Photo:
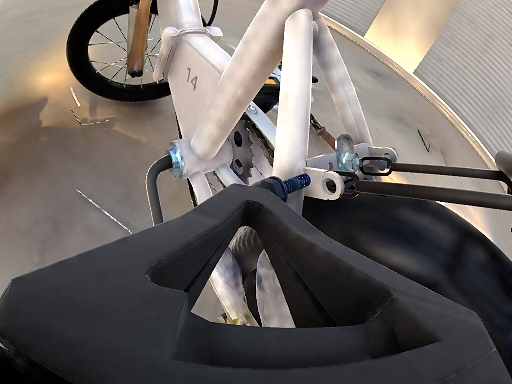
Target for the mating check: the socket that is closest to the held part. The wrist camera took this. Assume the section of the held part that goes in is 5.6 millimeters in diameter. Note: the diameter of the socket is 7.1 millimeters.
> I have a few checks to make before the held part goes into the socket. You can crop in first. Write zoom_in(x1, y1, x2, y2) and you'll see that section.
zoom_in(240, 120, 350, 230)
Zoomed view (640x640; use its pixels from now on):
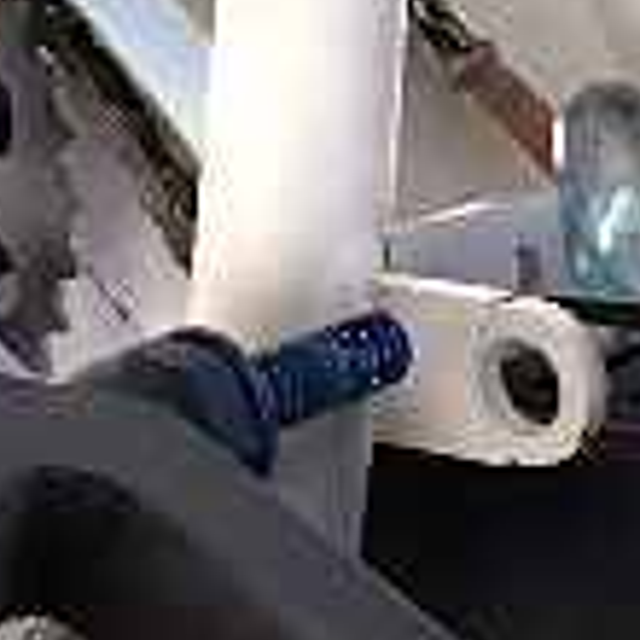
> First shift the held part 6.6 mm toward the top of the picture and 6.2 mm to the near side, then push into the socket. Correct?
Not yet. That move goes the wrong way. Move the held part 6.6 mm toward the bottom of the picture and 6.2 mm to the near side. Then slide it straight in.
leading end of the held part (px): [381, 347]
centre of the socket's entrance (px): [519, 387]
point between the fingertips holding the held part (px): [52, 413]
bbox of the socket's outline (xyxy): [479, 339, 560, 434]
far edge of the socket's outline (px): [483, 401]
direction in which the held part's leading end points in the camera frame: [0.77, -0.28, 0.57]
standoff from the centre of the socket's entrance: 5.3 mm
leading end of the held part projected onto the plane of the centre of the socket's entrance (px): [425, 331]
